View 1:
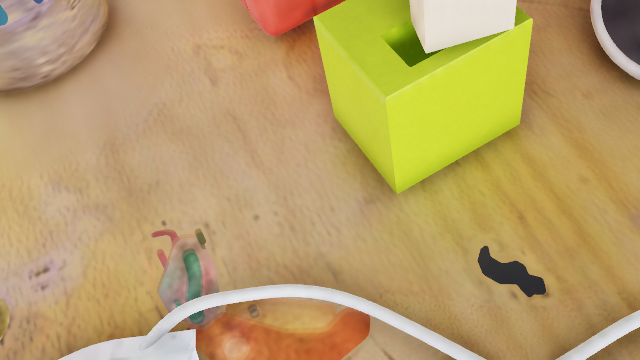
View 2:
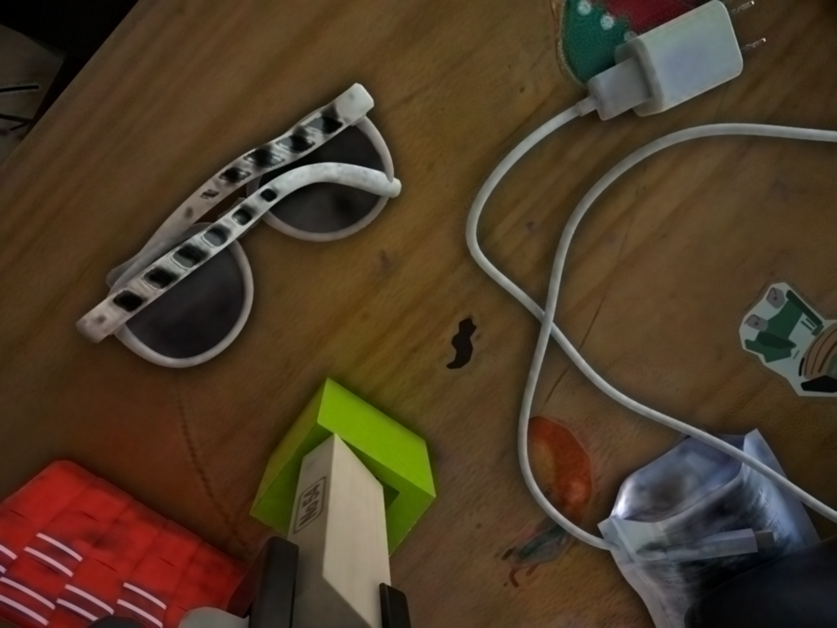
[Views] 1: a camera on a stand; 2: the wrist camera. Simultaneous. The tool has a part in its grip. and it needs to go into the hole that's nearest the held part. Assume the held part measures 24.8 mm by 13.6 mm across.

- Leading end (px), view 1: (461, 24)
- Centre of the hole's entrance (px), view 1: (434, 29)
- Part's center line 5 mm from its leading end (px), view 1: (461, 11)
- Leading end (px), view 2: (343, 472)
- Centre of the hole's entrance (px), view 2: (354, 489)
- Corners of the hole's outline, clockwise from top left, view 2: (333, 450), (400, 492), (373, 526), (307, 486)
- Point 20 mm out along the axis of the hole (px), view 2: (352, 522)
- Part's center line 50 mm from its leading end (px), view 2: (338, 564)
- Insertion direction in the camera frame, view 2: [-0.07, -0.22, 0.97]
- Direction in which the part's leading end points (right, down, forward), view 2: [-0.09, -0.21, 0.97]
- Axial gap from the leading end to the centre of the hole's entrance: 0 mm
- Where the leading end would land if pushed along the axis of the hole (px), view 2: (343, 471)
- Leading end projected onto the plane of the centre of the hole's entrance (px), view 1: (461, 25)
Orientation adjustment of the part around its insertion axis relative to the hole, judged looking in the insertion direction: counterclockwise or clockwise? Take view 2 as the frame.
counterclockwise
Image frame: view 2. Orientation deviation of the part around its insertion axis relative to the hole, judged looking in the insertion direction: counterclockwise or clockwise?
clockwise
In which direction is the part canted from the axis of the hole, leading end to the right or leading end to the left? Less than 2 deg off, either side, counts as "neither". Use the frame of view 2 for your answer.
neither
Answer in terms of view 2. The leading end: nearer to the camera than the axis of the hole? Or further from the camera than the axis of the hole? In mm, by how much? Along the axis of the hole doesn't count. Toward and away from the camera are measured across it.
Nearer, 6 mm
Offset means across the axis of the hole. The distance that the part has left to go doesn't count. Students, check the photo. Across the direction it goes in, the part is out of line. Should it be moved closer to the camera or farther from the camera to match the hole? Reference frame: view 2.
Farther
